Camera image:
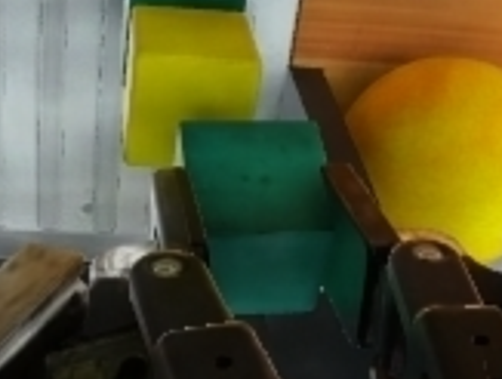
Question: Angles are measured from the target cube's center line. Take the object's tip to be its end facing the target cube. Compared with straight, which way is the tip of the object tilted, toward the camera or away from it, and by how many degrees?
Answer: Toward the camera, 14°

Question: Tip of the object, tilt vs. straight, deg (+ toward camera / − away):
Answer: 14°

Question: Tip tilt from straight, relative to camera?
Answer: 14° toward the camera.

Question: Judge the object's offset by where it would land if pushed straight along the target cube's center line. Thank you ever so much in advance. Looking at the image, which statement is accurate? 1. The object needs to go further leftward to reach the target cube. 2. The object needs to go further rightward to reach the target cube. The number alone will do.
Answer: 1

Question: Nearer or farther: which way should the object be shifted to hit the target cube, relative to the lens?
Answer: Nearer

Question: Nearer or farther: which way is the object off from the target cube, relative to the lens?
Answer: Farther

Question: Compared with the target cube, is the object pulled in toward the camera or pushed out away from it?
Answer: Pushed out
